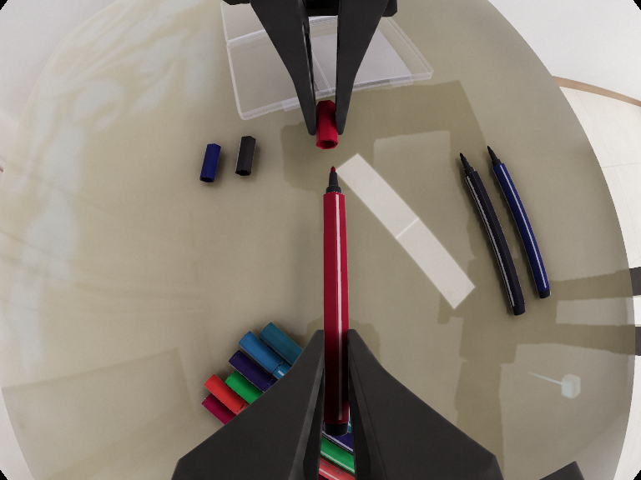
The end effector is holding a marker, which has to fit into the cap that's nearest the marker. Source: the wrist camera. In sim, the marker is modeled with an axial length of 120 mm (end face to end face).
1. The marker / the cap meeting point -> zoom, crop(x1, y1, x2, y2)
crop(280, 110, 410, 240)
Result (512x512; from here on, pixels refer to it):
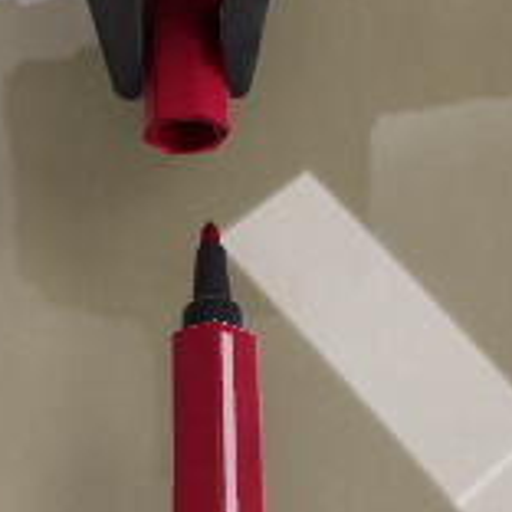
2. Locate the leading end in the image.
[209, 221]
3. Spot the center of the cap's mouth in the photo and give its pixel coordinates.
[185, 136]
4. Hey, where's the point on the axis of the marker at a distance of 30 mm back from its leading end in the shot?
[215, 440]
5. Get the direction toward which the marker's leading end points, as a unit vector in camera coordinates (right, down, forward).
[0.00, -0.94, 0.34]
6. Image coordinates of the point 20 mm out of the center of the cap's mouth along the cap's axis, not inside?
[188, 274]
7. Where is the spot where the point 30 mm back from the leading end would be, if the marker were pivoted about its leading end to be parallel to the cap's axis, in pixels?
[214, 455]
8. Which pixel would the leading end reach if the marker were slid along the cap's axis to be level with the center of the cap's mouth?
[207, 127]
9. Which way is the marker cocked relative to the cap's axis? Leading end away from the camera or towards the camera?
away
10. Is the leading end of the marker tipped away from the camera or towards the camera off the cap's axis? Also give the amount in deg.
away, 10 deg
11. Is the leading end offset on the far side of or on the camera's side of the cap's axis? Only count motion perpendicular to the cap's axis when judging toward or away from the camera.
camera's side
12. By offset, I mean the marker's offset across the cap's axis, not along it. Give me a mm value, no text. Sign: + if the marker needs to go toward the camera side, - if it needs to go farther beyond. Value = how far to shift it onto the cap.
-2.2
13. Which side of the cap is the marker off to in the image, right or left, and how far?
Right, 2.8 mm
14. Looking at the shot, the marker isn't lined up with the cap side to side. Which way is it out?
Right
